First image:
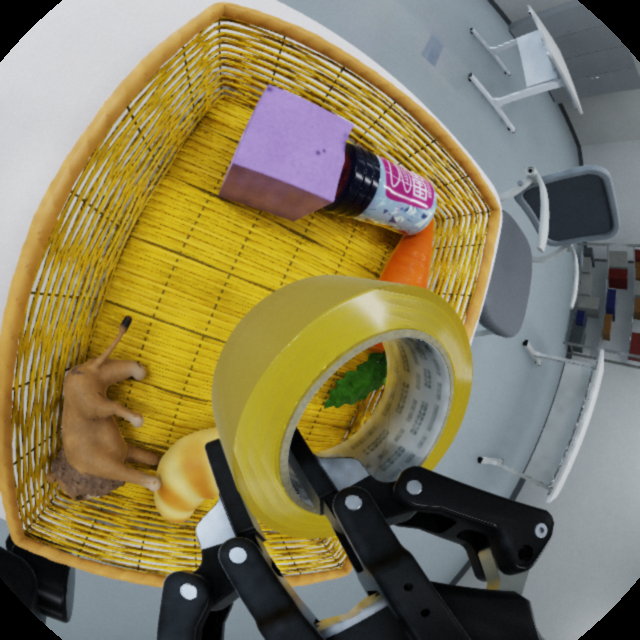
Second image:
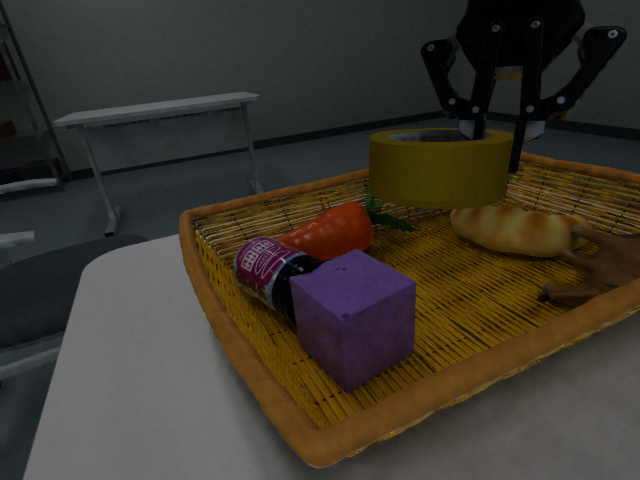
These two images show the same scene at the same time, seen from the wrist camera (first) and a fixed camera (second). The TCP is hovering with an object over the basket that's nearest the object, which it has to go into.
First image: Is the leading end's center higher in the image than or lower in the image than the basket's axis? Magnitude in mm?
15 mm lower
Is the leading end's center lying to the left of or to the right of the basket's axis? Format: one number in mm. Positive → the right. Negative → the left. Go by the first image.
12
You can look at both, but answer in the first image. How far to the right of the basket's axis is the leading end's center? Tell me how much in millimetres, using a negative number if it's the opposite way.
12
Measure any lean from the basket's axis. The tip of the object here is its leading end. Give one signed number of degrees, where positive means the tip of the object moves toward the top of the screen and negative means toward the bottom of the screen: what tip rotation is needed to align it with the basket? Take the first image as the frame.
-5
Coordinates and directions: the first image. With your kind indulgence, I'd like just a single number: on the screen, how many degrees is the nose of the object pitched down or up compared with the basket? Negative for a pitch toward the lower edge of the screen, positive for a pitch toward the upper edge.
+5°
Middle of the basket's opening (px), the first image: [294, 357]
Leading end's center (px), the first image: [326, 389]
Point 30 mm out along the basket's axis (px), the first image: [322, 374]
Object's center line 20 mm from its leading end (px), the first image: [348, 407]
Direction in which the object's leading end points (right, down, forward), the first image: [-0.46, -0.20, 0.86]
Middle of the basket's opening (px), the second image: [438, 210]
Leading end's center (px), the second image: [434, 189]
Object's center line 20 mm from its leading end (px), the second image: [435, 166]
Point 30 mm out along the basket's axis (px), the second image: [440, 175]
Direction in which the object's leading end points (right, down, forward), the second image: [0.04, 0.92, 0.38]
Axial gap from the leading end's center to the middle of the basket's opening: 11 mm
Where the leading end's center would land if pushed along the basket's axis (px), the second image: [433, 201]
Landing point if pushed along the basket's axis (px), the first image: [316, 382]
